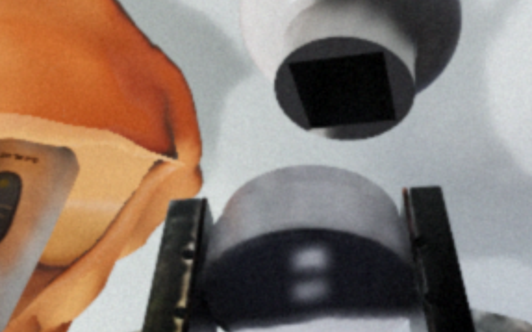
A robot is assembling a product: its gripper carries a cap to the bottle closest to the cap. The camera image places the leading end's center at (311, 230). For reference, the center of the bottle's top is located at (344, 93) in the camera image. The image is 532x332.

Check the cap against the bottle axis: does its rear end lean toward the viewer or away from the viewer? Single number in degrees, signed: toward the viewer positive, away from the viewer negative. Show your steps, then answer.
Leading end at (311, 230)
10 mm back along its center line: (310, 270)
If it were straight, that would be at (306, 274)
The difference has a component of 3.5 px toward the viewer
At about 2.63 px/mm, that's 3.5 / 2.63 = 1.3 mm
Its rear end leans asin(1.3 / 10) = 7° that way, so its leading end points away from the viewer
=> +7

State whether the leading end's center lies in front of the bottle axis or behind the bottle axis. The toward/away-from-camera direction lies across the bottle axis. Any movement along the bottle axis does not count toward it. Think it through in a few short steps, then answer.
Leading end at (311, 230), bottle at (344, 93)
Gap along the axis ≈ 30.8 mm
Pushed straight on, it lands at (323, 121)
Its miss has a component of 30.4 px away from the viewer
Scale that way ≈ 3.06 px/mm
Offset = 30.4 / 3.06 = 9.9 mm
=> behind

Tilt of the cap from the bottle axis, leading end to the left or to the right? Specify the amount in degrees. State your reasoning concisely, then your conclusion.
Leading end at (311, 230)
10 mm back along its center line: (310, 270)
If it were straight, that would be at (306, 274)
The difference has a component of 3.7 px to the right
At about 5.25 px/mm, that's 3.7 / 5.25 = 0.7 mm
Its rear end leans asin(0.7 / 10) = 4° that way, so its leading end points to the left
=> 4° left

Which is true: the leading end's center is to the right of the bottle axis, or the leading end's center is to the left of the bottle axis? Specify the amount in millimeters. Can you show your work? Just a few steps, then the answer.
Leading end at (311, 230), bottle at (344, 93)
Gap along the axis ≈ 30.8 mm
Pushed straight on, it lands at (323, 121)
Its miss has a component of 18.0 px to the left
Scale that way ≈ 4.29 px/mm
Offset = 18.0 / 4.29 = 4.2 mm
=> 4.2 mm left

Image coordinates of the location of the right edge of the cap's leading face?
(399, 233)

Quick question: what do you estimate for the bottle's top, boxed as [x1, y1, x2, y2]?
[274, 36, 415, 140]

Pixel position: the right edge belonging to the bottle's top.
(414, 100)

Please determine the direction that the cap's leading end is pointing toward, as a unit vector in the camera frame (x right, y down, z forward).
[-0.02, -0.64, 0.77]
